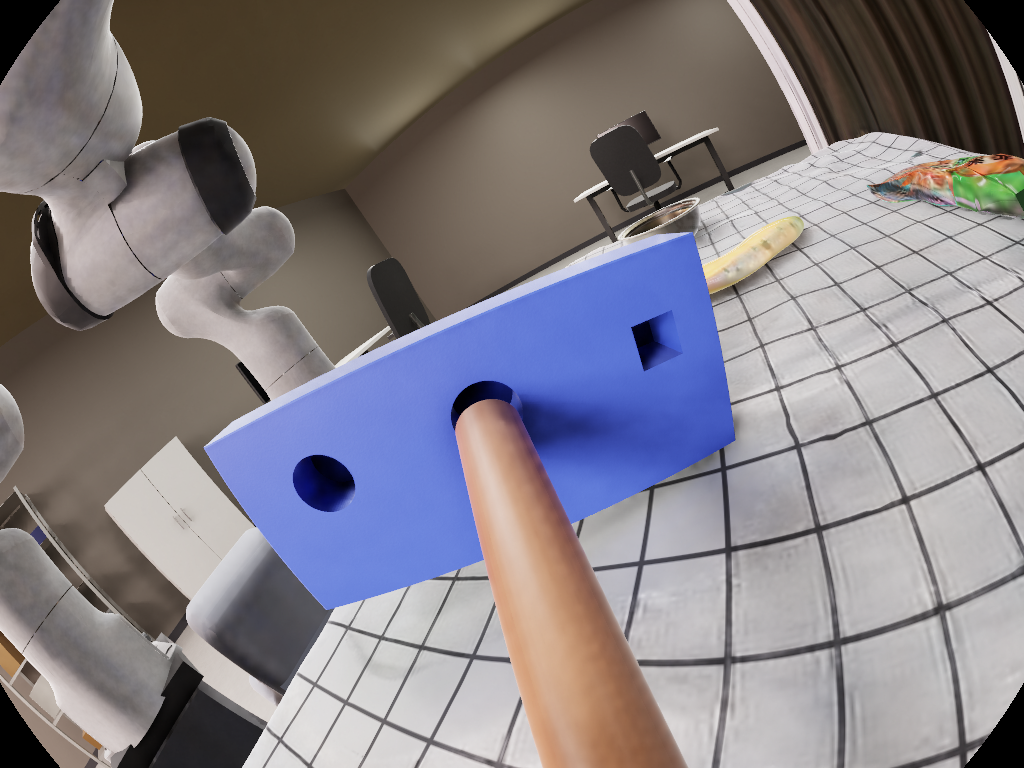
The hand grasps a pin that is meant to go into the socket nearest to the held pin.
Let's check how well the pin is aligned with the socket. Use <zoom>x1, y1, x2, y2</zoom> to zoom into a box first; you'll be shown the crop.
<zoom>390, 270, 720, 600</zoom>
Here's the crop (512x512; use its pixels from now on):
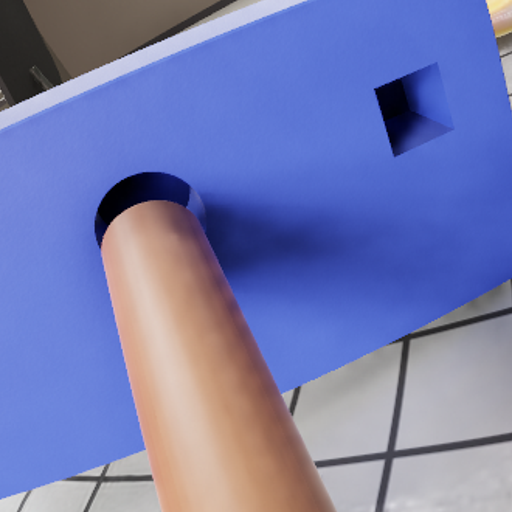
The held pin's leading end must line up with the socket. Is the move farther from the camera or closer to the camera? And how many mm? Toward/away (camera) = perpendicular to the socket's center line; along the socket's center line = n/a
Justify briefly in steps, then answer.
Leading end at (152, 243), socket at (150, 225)
Gap along the axis ≈ 2.5 mm
Pushed straight in, it lands at (151, 239)
Its miss has a component of 13.2 px farther from the camera
Scale that way ≈ 3.66 px/mm
Offset = 13.2 / 3.66 = 3.6 mm
Answer: Closer, 3.6 mm
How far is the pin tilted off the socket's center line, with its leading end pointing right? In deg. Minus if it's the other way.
-2
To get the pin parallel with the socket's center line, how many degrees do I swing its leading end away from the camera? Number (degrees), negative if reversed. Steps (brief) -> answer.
If it were straight, the pin would be seen about 24° from end-on
It's seen about 35° from end-on
Its back end leans 35 - 24 = 11° farther from the camera, so its leading end points closer to the camera
Answer: +11
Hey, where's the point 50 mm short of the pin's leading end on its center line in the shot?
(202, 387)
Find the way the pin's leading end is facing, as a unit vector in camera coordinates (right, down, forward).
[-0.23, -0.46, 0.86]
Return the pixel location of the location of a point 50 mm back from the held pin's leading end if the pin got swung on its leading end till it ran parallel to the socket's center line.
(180, 351)
